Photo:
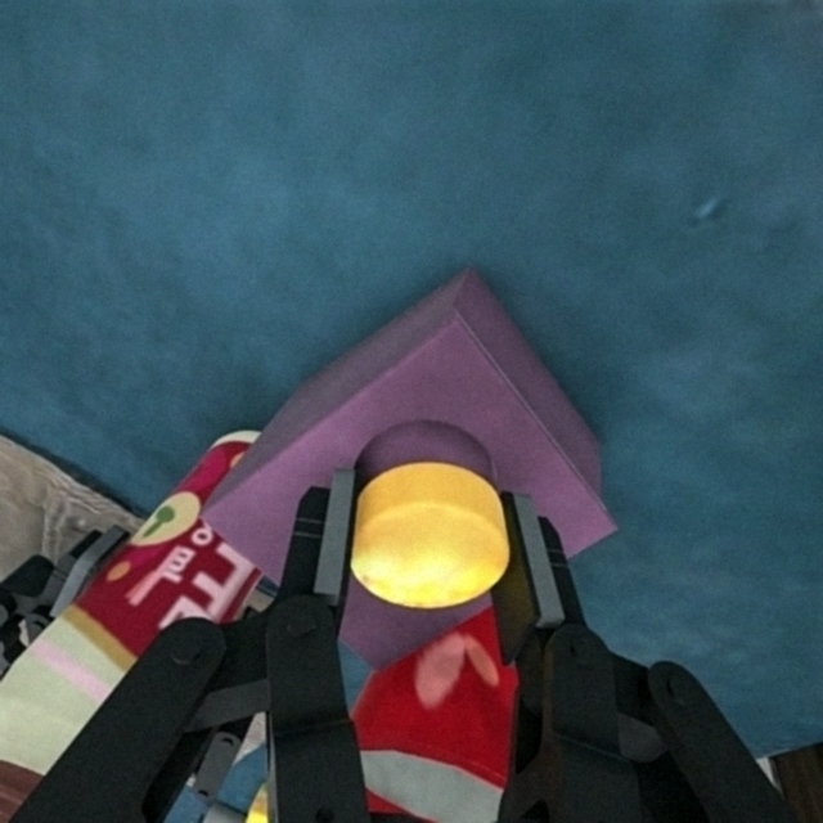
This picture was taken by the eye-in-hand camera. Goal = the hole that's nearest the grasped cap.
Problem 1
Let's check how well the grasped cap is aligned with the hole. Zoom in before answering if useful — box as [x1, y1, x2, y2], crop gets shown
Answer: [280, 300, 600, 620]
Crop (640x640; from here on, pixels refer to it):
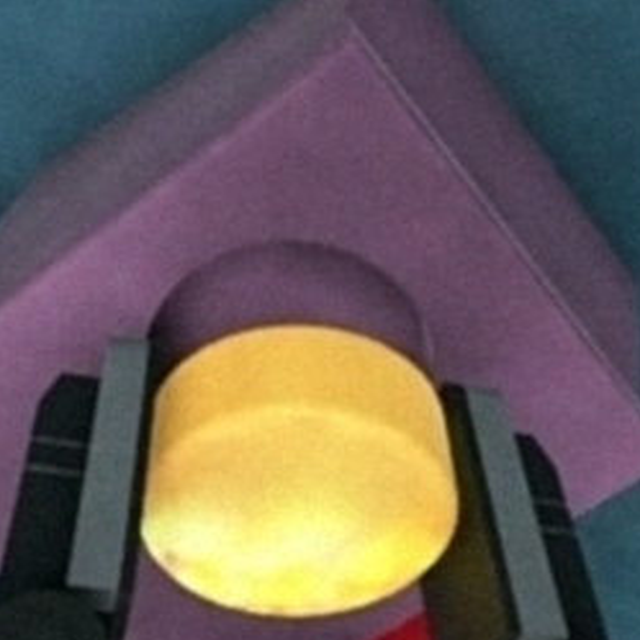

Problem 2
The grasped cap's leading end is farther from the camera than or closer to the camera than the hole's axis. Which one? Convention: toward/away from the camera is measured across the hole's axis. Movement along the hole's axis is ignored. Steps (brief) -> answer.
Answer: Leading end at (297, 423), hole at (288, 372)
Gap along the axis ≈ 19.5 mm
Pushed straight in, it lands at (290, 349)
Its miss has a component of 22.9 px closer to the camera
Scale that way ≈ 5.79 px/mm
Offset = 22.9 / 5.79 = 4.0 mm
So: Closer

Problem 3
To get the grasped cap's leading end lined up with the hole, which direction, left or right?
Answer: Left

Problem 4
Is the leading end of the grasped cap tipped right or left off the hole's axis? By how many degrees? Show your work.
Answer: Leading end at (297, 423)
10 mm back along its center line: (300, 484)
If it were straight, that would be at (301, 469)
The difference has a component of 2.6 px left
At about 8.11 px/mm, that's 2.6 / 8.11 = 0.3 mm
Its tail end leans asin(0.3 / 10) = 2° that way, so its leading end points right
So: 2° right

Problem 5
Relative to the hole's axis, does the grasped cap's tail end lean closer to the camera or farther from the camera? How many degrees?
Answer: 14° farther

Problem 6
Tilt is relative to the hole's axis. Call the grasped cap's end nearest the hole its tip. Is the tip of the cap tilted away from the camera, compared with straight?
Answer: No

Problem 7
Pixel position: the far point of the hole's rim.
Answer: (298, 493)

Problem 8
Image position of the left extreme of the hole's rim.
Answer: (141, 385)
